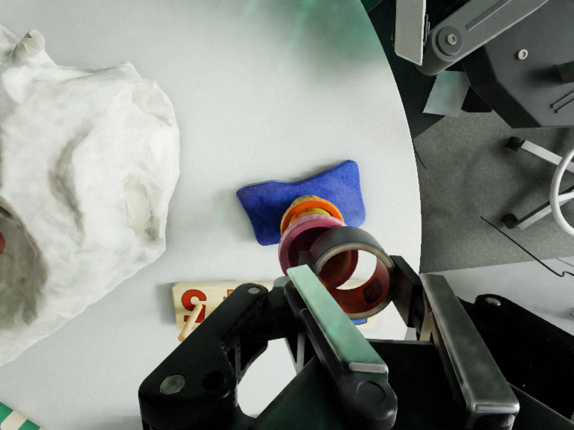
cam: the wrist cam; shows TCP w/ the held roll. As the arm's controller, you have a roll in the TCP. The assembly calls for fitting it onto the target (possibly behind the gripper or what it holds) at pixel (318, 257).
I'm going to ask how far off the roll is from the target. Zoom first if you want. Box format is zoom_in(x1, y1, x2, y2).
zoom_in(220, 160, 440, 380)
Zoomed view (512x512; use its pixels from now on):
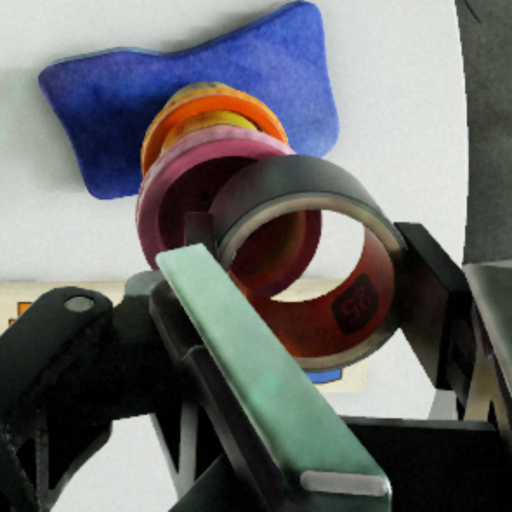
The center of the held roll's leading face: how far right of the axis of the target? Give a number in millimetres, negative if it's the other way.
14.7
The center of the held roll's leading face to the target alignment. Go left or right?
Left
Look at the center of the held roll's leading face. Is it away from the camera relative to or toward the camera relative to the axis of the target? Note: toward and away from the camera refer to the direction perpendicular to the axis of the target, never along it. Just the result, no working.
Away
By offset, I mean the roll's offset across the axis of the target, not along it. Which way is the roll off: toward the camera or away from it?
Away from the camera, 6.7 mm.
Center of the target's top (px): (229, 227)
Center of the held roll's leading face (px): (292, 237)
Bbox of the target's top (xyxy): [139, 141, 322, 309]
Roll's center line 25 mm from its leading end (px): (310, 283)
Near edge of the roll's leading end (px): (266, 157)
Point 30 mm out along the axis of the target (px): (243, 283)
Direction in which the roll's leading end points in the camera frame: [0.03, -0.26, 0.96]
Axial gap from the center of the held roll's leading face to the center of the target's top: 2.7 mm
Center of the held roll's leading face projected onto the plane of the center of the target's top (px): (290, 233)
